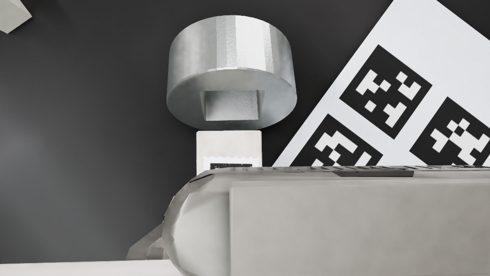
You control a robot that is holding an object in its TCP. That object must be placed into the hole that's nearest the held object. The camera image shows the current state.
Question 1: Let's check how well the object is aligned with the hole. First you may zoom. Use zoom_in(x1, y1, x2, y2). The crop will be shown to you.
zoom_in(130, 20, 300, 190)
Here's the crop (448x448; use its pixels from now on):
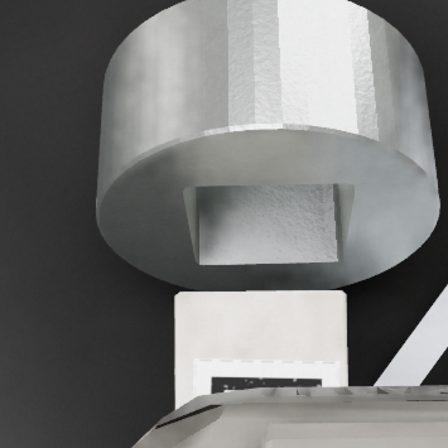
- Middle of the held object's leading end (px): (260, 297)
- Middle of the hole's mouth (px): (269, 227)
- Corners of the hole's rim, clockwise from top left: (181, 186), (356, 183), (343, 261), (196, 265)
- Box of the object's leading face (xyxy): [174, 290, 346, 303]
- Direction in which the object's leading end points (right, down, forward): [-0.01, -1.00, 0.06]
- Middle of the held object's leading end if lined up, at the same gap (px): (272, 310)
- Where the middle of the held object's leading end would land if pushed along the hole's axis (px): (258, 212)

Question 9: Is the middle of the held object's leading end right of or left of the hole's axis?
Left

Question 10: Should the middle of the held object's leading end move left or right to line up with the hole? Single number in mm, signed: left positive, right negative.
-2.3

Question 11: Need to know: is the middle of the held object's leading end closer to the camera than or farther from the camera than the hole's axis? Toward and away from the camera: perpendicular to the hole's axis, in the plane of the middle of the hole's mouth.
Closer

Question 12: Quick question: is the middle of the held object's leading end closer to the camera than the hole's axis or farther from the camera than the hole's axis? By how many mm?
6.3 mm closer

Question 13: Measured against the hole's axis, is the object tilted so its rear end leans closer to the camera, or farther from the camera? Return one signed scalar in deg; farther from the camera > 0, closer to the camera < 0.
20

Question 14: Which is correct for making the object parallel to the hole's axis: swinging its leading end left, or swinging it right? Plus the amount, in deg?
1° left

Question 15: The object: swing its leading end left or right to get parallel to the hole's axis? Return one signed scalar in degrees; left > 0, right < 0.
1
